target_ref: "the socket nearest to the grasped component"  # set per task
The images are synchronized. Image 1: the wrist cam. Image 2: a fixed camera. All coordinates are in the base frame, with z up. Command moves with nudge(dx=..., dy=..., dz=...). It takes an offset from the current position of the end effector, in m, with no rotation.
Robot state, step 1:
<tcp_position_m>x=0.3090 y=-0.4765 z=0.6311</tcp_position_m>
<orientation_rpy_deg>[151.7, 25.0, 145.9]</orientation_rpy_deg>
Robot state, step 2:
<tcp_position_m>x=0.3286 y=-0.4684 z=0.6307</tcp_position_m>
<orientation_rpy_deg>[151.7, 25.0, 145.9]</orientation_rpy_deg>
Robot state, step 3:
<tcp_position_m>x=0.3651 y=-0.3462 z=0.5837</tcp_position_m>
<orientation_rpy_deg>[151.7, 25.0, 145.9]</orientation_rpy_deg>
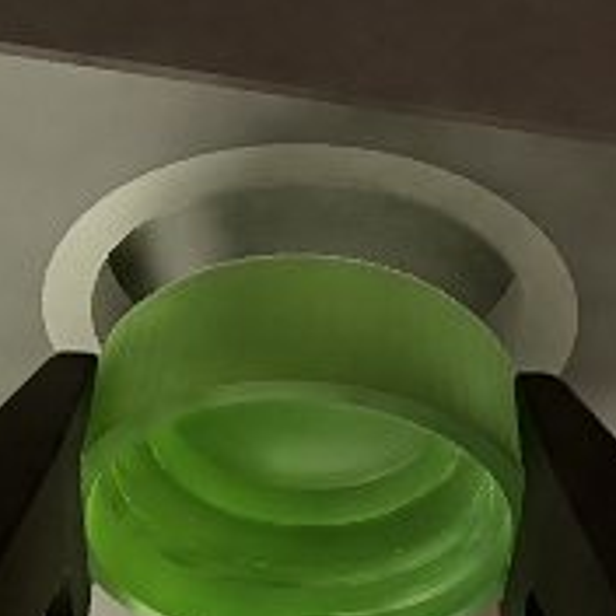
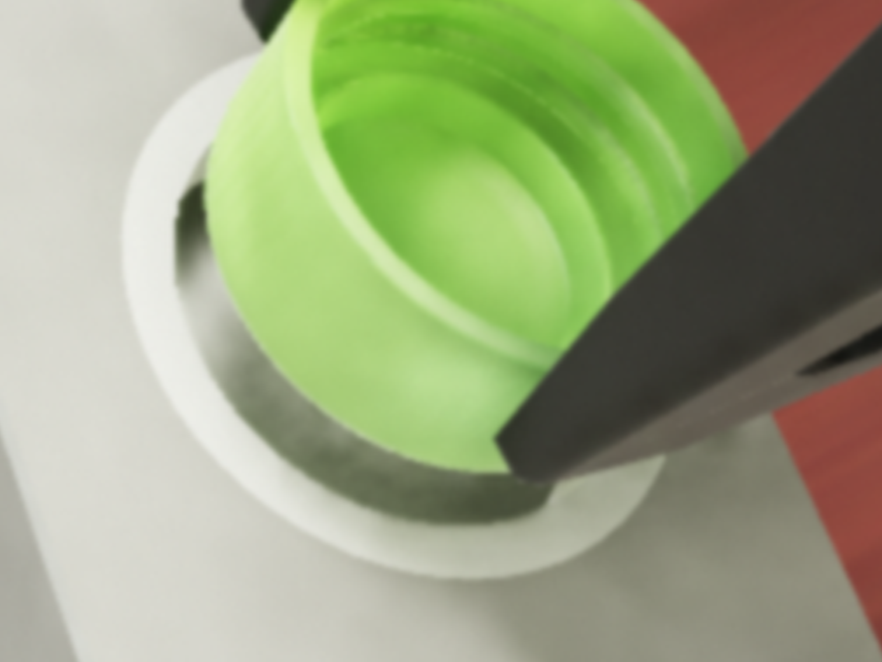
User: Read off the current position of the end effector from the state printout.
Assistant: x=0.3651 y=-0.3462 z=0.5837
